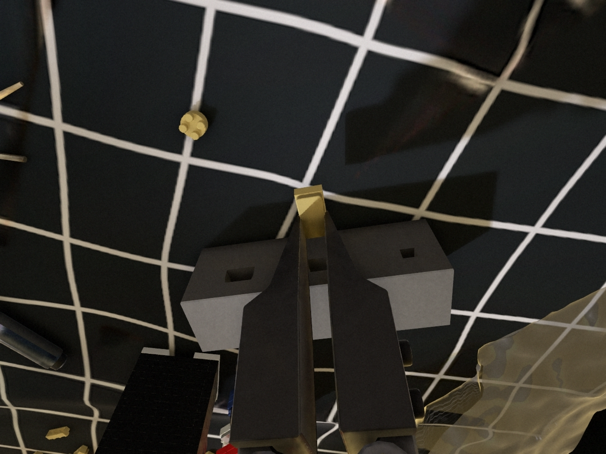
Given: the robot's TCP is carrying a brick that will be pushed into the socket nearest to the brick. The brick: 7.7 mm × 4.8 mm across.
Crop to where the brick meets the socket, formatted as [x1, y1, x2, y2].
[240, 170, 390, 320]
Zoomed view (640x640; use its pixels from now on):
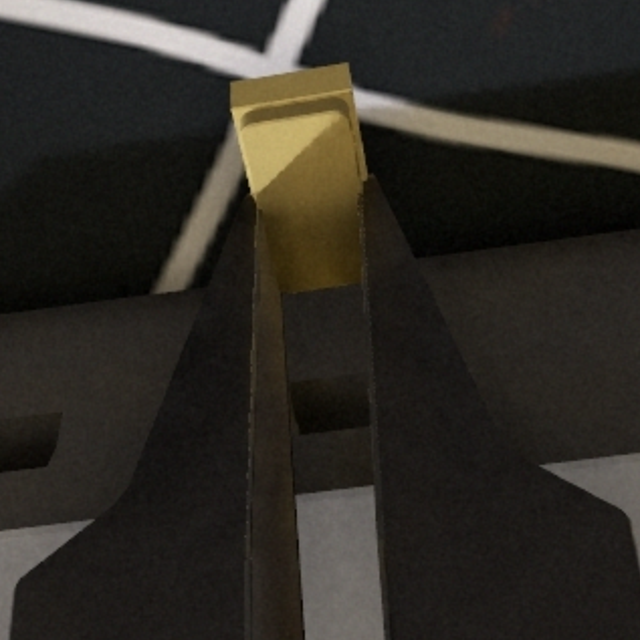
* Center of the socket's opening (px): (351, 400)
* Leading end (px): (327, 269)
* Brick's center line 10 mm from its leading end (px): (304, 159)
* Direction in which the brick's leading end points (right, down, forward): [0.18, 0.74, 0.65]
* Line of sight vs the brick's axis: 48°
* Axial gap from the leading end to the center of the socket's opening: 14.3 mm
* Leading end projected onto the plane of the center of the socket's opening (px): (353, 427)
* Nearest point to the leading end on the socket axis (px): (324, 245)
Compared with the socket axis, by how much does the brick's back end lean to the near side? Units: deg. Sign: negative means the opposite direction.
9
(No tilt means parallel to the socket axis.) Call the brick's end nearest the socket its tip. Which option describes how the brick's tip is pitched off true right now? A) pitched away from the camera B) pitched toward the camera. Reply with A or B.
A
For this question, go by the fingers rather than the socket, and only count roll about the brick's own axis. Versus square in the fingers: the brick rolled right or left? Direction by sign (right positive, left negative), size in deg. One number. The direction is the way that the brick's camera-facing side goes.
2
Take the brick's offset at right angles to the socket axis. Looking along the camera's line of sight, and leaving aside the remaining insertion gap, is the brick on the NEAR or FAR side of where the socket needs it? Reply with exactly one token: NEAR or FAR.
NEAR
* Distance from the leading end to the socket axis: 3.2 mm
